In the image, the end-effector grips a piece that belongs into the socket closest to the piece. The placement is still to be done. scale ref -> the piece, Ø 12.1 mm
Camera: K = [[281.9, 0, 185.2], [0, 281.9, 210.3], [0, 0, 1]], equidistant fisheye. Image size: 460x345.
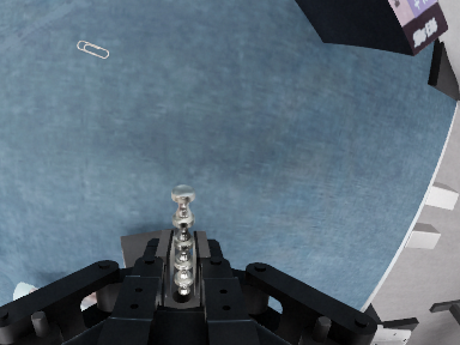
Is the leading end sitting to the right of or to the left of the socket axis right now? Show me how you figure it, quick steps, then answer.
Leading end at (184, 291), socket at (181, 296)
Gap along the axis ≈ 2.7 mm
Pushed straight in, it lands at (184, 294)
Its miss has a component of 2.4 px to the right
Scale that way ≈ 1.47 px/mm
Offset = 2.4 / 1.47 = 1.6 mm
Final answer: right
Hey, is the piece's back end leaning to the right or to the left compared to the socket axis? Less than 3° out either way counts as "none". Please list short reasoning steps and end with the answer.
Leading end at (184, 291)
50 mm back along its center line: (183, 235)
If it were straight, that would be at (183, 229)
The difference has a component of 0.2 px to the right
At about 1.77 px/mm, that's 0.2 / 1.77 = 0.1 mm
Its back end leans asin(0.1 / 50) = 0° that way
Final answer: none
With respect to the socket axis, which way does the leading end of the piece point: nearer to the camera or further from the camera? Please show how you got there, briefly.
If it were straight, the piece would be seen about 45° from end-on
It's seen about 39° from end-on
Its back end leans 45 - 39 = 6° nearer to the camera, so its leading end points further from the camera
Final answer: further
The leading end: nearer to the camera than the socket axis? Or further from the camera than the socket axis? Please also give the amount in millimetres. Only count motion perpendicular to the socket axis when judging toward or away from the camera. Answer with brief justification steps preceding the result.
Leading end at (184, 291), socket at (181, 296)
Gap along the axis ≈ 2.7 mm
Pushed straight in, it lands at (184, 294)
Its miss has a component of 1.7 px further from the camera
Scale that way ≈ 1.04 px/mm
Offset = 1.7 / 1.04 = 1.6 mm
Final answer: further, 1.6 mm
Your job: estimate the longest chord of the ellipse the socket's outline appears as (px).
19 px
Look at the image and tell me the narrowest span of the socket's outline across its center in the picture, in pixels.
13 px
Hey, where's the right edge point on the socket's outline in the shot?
(191, 296)
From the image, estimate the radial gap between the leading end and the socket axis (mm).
2.3 mm
